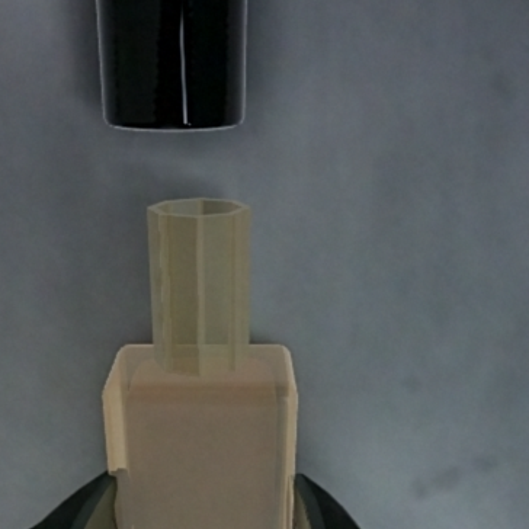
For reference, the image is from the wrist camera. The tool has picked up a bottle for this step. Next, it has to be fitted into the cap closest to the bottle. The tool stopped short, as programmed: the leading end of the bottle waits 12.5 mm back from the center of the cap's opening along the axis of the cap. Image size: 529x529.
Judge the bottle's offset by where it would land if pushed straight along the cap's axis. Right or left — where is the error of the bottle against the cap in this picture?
Right
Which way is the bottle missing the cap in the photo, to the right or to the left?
It's missing it to the right.
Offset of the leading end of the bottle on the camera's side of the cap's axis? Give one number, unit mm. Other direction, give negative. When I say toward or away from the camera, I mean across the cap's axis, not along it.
0
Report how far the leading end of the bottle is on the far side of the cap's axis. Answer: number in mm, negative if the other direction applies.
0
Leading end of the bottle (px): [198, 207]
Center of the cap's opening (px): [174, 124]
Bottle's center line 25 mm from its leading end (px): [201, 352]
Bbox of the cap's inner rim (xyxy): [115, 119, 232, 130]
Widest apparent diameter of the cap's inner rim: 117 px
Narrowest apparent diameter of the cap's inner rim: 12 px
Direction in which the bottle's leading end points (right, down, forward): [-0.01, -0.89, -0.45]
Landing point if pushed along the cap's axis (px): [198, 124]
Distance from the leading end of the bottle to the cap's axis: 4 mm
